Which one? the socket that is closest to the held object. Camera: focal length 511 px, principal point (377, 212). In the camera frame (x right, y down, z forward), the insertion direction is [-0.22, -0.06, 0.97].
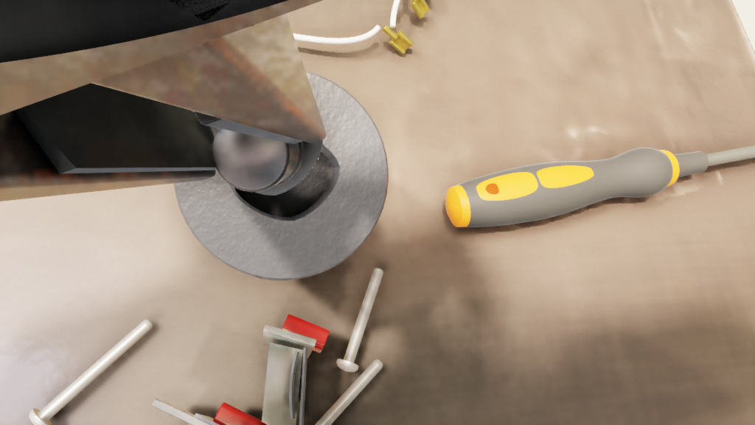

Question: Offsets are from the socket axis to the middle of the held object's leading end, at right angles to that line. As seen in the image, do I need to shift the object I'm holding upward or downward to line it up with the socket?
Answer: downward
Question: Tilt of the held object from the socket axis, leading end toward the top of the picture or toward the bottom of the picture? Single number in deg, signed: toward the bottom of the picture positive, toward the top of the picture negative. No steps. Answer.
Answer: -8
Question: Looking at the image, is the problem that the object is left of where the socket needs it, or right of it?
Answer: It's left of it.
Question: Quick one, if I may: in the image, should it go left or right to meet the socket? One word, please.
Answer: right
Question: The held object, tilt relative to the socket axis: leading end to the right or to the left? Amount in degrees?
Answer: Right, 15 degrees
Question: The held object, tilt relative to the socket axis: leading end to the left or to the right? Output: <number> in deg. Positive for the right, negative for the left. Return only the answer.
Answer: +15
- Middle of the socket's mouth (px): (285, 175)
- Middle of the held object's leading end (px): (267, 148)
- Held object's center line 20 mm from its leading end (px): (240, 156)
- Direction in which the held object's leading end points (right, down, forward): [0.04, -0.19, 0.98]
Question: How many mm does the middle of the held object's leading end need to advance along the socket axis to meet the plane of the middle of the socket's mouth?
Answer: Unclear from nearly end-on: probably 0 to 12 mm. A look from the side would help.
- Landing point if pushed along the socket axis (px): (267, 150)
